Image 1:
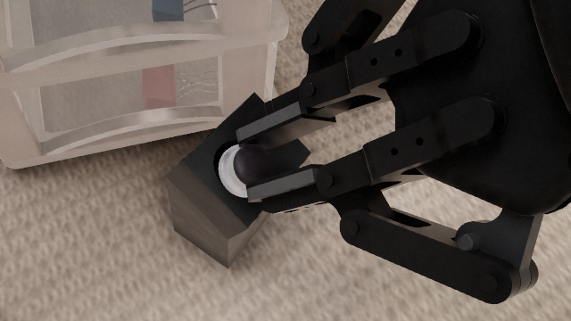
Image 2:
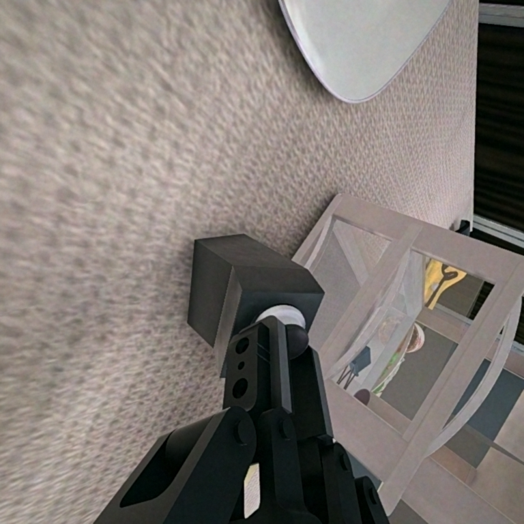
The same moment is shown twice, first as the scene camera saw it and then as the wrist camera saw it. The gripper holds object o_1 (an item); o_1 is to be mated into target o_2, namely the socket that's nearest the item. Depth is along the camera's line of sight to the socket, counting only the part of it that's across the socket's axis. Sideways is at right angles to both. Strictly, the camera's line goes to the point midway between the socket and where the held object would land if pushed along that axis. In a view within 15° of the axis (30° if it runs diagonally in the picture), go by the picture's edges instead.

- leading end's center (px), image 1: [241, 172]
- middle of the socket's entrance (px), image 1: [240, 167]
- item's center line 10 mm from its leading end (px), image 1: [252, 166]
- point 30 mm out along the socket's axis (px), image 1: [273, 142]
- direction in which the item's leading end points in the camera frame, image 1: [-0.54, 0.27, 0.80]
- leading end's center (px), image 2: [278, 324]
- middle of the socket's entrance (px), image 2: [275, 324]
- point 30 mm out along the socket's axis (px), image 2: [300, 378]
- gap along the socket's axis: 4.3 mm
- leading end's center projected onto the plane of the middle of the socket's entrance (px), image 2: [275, 318]
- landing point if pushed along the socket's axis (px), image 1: [237, 175]

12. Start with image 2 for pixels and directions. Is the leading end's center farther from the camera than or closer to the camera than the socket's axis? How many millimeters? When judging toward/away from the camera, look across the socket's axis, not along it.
4.3 mm closer

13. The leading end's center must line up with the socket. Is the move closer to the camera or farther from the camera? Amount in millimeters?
4.3 mm farther

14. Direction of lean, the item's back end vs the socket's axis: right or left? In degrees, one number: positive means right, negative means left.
-2.4

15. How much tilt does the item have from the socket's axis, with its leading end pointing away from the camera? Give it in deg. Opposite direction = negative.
+3.8

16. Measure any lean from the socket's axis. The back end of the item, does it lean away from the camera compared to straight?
No
